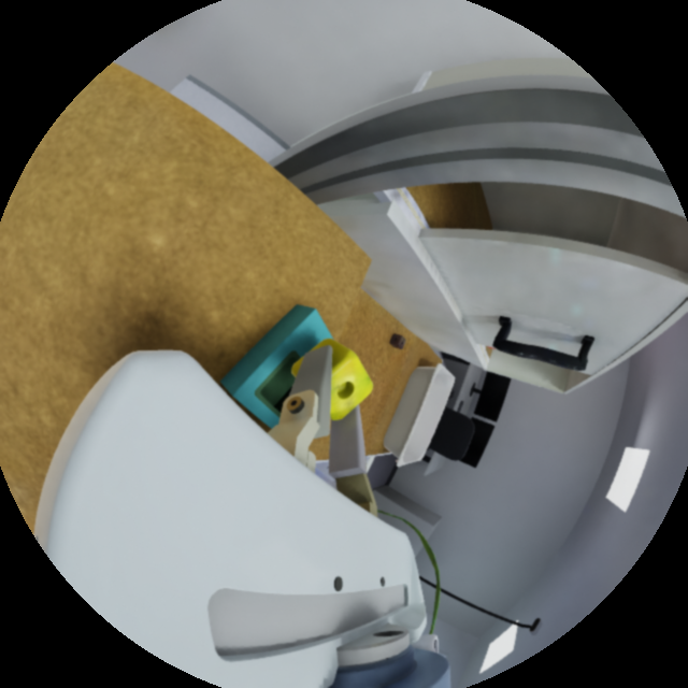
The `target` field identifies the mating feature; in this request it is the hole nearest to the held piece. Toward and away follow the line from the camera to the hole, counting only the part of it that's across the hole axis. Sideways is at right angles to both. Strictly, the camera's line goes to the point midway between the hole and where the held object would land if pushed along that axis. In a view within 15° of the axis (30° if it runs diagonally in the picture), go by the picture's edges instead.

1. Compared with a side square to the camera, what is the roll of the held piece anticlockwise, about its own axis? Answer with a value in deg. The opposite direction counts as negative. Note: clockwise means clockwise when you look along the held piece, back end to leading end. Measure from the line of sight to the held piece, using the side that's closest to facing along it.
-11
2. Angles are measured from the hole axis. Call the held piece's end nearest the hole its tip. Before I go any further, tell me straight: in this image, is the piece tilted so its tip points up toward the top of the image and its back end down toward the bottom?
Yes
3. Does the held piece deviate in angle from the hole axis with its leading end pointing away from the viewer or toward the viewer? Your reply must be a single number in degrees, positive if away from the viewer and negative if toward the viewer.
10
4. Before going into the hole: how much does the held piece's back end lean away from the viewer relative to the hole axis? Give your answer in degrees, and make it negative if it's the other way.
-10
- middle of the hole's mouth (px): [289, 388]
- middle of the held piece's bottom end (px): [319, 368]
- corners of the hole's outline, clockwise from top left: [293, 355], [315, 384], [286, 418], [258, 392]
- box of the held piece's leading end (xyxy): [287, 335, 348, 398]
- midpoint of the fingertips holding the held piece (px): [332, 372]
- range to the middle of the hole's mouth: 20.2 cm
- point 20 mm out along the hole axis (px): [304, 398]
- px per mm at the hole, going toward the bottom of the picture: 1.2
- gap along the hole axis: 21.7 mm
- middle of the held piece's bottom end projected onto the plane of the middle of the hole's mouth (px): [302, 360]
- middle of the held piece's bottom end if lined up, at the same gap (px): [305, 399]
